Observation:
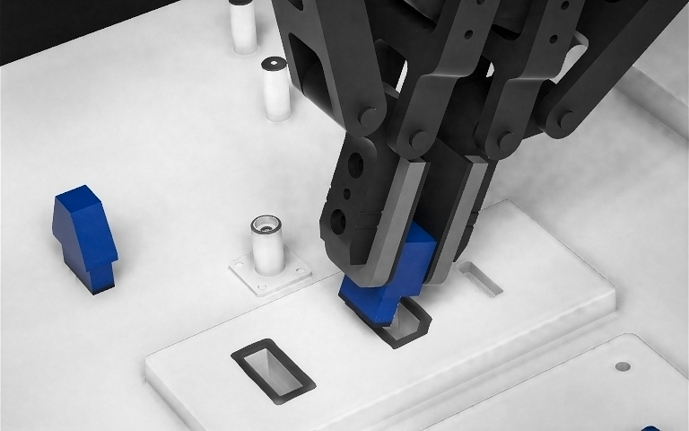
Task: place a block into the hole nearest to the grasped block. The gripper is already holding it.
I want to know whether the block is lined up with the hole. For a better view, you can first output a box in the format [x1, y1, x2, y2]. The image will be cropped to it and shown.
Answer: [290, 230, 450, 390]
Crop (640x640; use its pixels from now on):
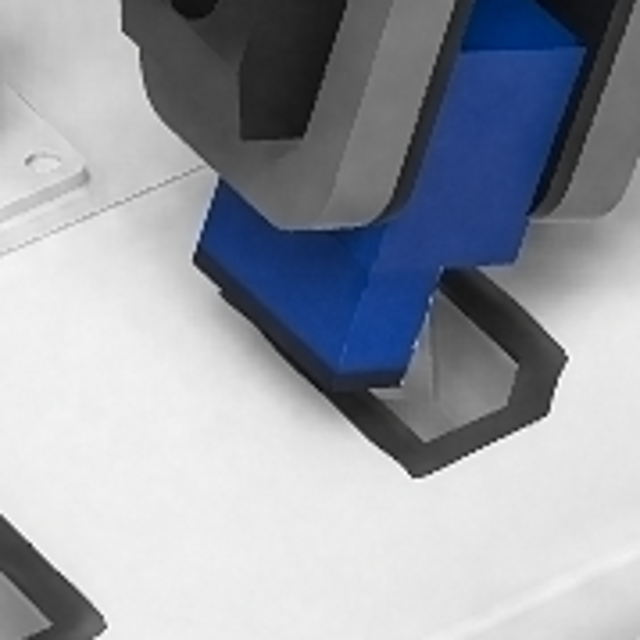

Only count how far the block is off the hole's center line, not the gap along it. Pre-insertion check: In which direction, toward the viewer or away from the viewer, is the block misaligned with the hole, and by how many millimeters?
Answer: Toward the viewer, 4 mm

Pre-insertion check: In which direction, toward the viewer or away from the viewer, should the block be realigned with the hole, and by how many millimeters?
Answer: Away from the viewer, 4 mm

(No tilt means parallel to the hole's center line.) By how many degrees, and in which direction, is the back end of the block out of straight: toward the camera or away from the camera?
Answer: 12°, away from the camera

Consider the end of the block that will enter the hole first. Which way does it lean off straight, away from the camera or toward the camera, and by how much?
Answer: Toward the camera, 12°

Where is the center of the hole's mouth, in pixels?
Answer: [411, 342]

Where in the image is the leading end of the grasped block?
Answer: [307, 323]

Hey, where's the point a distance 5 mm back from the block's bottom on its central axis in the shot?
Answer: [329, 256]

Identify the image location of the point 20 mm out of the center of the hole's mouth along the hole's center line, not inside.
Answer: [399, 101]

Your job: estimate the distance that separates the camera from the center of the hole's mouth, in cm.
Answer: 60.5 cm

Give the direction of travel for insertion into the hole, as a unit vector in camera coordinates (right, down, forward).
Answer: [0.05, 0.80, 0.60]

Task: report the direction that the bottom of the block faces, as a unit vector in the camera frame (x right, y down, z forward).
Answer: [-0.28, 0.87, 0.39]

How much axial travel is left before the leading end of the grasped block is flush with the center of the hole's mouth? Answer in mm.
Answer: 5 mm

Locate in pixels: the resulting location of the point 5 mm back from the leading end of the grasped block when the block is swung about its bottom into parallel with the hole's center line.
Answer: [303, 263]

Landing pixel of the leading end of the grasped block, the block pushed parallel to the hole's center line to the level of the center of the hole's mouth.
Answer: [311, 384]
